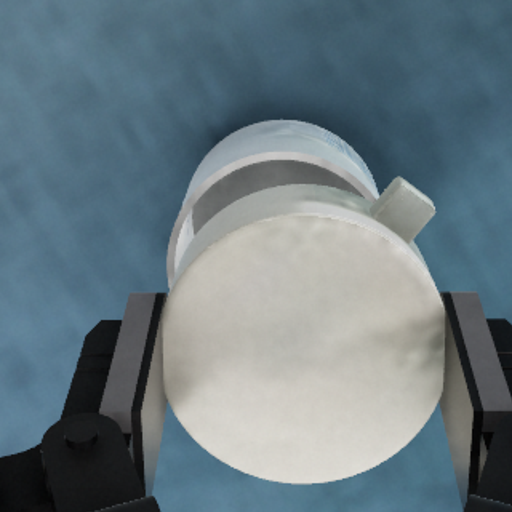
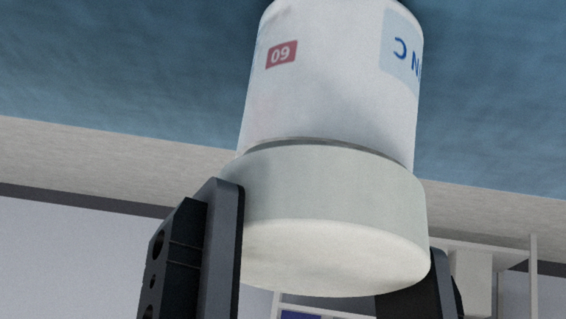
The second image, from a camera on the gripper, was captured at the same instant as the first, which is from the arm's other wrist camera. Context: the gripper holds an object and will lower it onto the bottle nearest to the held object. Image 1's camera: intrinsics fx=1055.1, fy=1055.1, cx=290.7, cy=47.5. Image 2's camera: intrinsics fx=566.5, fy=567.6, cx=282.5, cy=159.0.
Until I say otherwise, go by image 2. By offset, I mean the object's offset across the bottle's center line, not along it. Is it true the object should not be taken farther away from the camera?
No
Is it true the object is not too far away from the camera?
Yes
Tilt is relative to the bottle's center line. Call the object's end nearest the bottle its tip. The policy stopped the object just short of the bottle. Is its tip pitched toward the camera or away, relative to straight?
Its tip is pitched away from the camera.
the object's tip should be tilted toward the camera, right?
yes
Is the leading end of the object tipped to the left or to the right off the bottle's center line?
left
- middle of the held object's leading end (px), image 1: x=302, y=308
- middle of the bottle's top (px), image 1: x=282, y=265
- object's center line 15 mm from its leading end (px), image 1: x=303, y=344
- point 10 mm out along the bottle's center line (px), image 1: x=282, y=279
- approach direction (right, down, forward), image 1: [-0.01, -0.07, 1.00]
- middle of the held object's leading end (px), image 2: x=318, y=195
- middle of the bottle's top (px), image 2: x=322, y=173
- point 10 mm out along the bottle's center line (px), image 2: x=317, y=208
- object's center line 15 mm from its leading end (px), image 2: x=315, y=251
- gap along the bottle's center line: 8.7 mm
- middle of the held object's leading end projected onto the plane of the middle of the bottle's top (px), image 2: x=322, y=164
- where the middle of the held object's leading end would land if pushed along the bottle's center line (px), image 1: x=301, y=294
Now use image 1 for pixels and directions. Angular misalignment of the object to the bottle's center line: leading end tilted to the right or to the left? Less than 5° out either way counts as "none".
none
